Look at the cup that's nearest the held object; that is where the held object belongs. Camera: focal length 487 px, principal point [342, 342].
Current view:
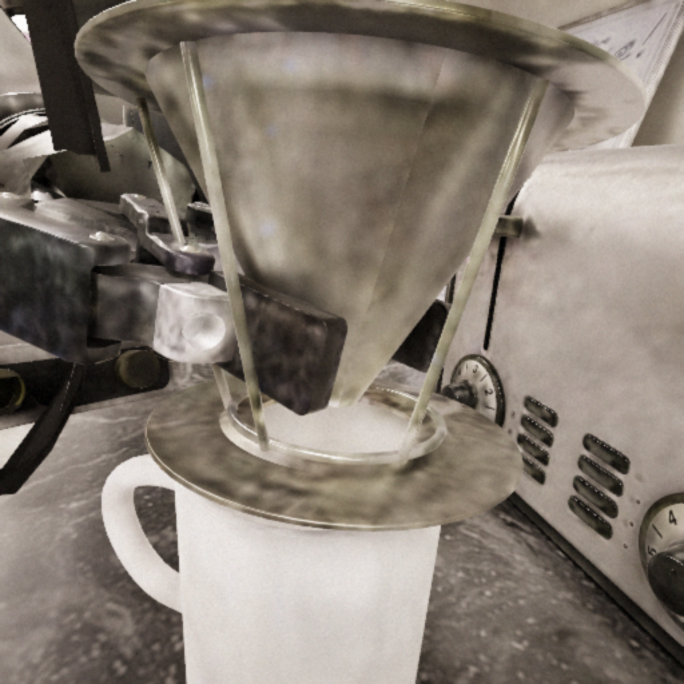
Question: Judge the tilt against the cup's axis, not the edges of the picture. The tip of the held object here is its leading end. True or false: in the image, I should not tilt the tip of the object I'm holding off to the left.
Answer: True

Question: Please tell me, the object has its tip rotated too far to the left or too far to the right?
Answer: Too far to the left.

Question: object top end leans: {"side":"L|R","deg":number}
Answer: {"side":"R","deg":2}

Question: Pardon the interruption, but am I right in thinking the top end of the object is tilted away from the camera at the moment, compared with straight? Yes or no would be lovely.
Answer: Yes

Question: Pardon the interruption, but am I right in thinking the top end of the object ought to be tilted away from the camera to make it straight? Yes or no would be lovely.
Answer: No

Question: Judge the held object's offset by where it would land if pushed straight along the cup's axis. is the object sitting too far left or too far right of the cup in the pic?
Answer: too far right

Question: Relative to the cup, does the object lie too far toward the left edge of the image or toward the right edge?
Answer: It lies too far toward the right edge.

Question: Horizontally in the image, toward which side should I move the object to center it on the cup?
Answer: The left.

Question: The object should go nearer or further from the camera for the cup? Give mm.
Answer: Further, 2.9 mm.
